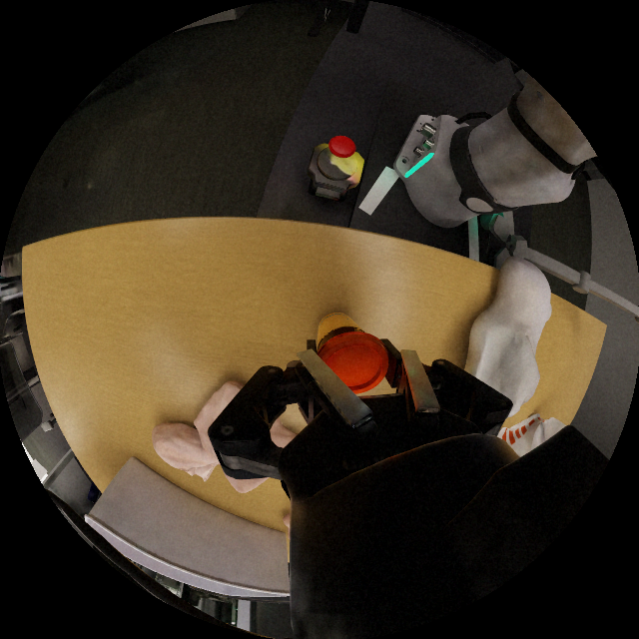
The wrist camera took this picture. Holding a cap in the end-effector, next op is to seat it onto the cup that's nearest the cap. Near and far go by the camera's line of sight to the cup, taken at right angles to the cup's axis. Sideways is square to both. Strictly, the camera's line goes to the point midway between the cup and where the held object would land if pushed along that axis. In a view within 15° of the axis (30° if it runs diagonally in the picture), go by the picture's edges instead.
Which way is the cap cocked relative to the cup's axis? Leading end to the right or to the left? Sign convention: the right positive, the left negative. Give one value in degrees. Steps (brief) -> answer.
Leading end at [351, 363]
10 mm back along its center line: [354, 372]
If it were straight, that would be at [355, 369]
The difference has a component of 1.8 px to the left
At about 1.51 px/mm, that's 1.8 / 1.51 = 1.2 mm
Its rear end leans asin(1.2 / 10) = 7° that way, so its leading end points to the right
Final answer: +7
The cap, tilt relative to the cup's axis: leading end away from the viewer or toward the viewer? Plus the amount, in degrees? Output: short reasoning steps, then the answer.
If it were straight, the cap would be seen about 29° from end-on
It's seen about 40° from end-on
Its rear end leans 40 - 29 = 11° away from the viewer, so its leading end points toward the viewer
Final answer: Toward, 11°
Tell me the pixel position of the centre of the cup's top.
[346, 353]
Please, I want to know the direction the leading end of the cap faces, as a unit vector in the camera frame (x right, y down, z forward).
[-0.08, -0.45, 0.89]
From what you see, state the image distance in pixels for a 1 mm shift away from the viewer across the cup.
1.1
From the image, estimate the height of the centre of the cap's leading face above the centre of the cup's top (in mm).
19.2 mm
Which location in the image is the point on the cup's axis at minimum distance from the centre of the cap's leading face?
[351, 363]
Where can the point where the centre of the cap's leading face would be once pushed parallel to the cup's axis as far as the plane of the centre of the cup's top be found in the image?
[346, 352]
